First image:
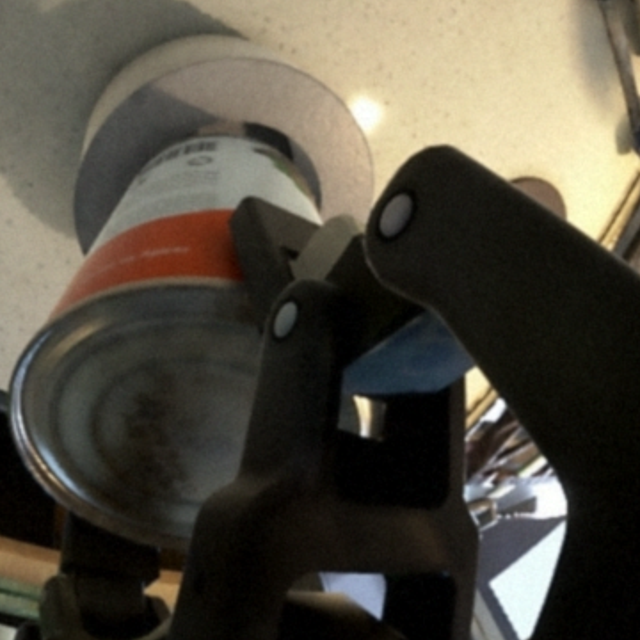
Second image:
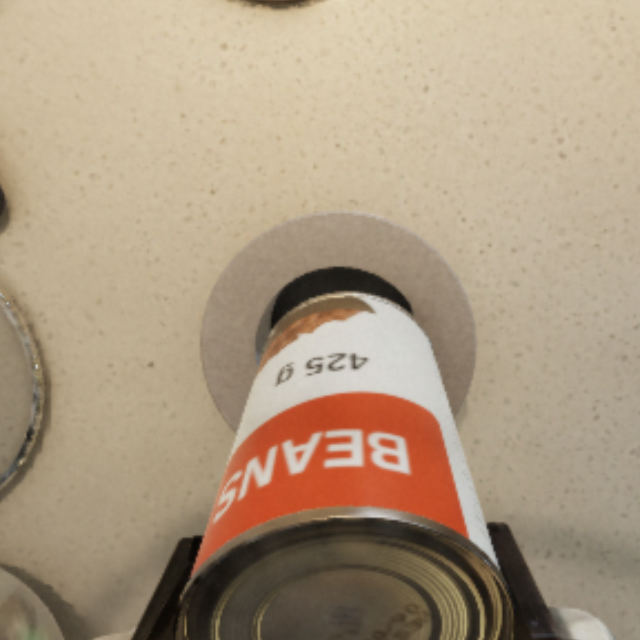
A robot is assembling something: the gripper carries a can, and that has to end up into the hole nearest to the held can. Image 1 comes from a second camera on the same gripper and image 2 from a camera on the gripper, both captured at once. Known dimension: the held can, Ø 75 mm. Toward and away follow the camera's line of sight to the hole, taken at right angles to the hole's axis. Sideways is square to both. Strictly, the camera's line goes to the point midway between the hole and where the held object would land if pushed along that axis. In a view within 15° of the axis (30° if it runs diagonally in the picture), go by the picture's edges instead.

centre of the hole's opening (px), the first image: [231, 212]
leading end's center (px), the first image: [218, 230]
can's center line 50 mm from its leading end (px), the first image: [212, 296]
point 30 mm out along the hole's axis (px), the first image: [248, 250]
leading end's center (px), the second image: [348, 372]
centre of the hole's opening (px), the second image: [339, 350]
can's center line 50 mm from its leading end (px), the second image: [348, 452]
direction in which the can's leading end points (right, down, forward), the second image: [-0.05, -0.37, 0.93]
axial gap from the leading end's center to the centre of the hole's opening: 12.5 mm
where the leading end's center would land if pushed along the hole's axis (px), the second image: [349, 363]
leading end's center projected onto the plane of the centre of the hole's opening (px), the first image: [213, 215]
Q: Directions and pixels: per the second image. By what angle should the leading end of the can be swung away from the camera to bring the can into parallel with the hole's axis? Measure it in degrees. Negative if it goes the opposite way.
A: 13
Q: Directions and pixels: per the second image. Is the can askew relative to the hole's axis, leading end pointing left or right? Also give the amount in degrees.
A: left, 2°
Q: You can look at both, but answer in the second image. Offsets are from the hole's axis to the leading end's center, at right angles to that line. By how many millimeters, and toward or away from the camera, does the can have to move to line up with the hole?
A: 5.5 mm toward the camera.
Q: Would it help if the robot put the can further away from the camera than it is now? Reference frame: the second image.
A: No
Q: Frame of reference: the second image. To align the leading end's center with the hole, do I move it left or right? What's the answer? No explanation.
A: left
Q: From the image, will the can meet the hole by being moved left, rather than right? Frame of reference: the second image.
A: Yes
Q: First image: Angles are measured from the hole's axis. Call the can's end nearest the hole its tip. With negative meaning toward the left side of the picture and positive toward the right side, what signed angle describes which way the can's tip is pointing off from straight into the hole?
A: +9°
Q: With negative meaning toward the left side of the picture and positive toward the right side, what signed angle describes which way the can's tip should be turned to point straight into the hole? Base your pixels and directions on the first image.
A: -9°
